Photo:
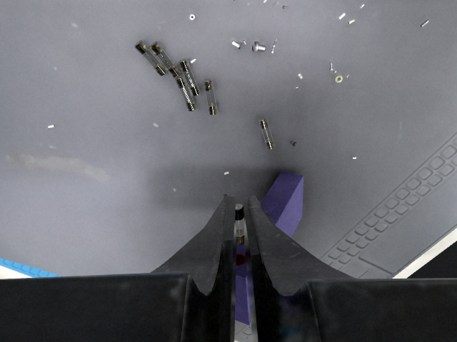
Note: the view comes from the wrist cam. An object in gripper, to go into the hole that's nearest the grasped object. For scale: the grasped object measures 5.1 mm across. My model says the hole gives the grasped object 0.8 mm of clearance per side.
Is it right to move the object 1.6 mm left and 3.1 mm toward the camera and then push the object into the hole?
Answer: Yes. It's already straight, so go ahead.
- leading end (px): (240, 241)
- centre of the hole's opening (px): (238, 259)
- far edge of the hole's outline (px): (237, 254)
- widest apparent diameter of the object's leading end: 11 px
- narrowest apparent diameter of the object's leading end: 8 px
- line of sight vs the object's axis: 48 degrees
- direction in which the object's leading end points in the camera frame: [0.08, 0.85, 0.51]
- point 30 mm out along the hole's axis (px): (233, 206)
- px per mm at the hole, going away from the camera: 1.6
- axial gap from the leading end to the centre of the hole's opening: 7.9 mm
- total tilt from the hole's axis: 0 degrees
